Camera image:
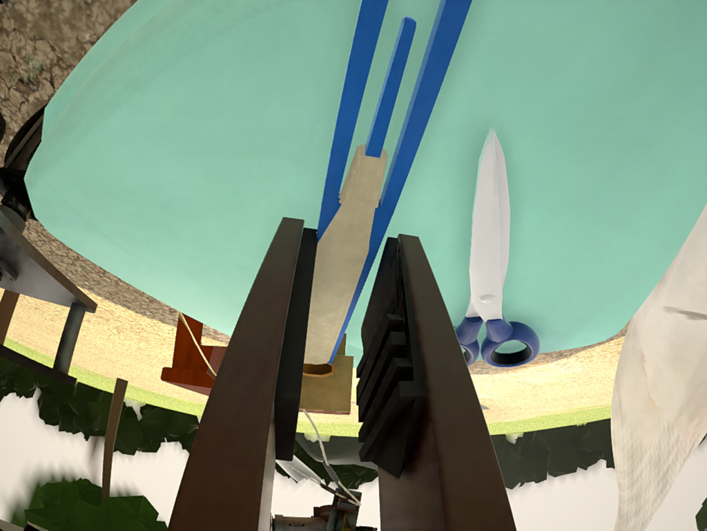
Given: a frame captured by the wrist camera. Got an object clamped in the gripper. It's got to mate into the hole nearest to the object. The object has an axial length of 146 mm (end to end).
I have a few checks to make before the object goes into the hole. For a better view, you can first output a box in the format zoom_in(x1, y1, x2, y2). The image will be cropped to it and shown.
zoom_in(260, 300, 390, 430)
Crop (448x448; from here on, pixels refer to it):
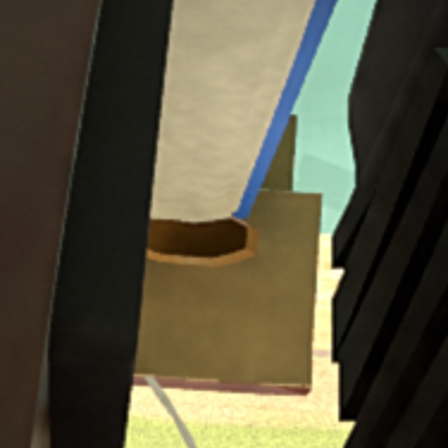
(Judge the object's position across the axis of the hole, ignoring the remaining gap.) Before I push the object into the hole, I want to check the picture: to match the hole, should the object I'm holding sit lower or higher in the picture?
lower
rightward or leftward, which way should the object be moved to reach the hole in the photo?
rightward
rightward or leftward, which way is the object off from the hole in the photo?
leftward
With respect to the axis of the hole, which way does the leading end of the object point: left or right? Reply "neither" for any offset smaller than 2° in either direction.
left
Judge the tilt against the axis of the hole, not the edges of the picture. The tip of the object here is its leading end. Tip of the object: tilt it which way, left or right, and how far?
3.6° to the right
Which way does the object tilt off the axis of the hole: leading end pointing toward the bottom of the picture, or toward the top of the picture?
down
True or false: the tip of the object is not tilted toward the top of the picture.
True
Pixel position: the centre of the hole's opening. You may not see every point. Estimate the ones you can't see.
(194, 237)
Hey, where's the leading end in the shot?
(187, 207)
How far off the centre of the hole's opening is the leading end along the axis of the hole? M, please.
Can't tell exactly when looking along the axis: roughly 0.000 to 0.005 m. A side view would help.
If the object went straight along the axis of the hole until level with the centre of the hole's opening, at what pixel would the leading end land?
(187, 207)
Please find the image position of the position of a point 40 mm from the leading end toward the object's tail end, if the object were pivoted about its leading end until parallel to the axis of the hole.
(193, 206)
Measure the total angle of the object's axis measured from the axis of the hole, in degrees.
17.8°
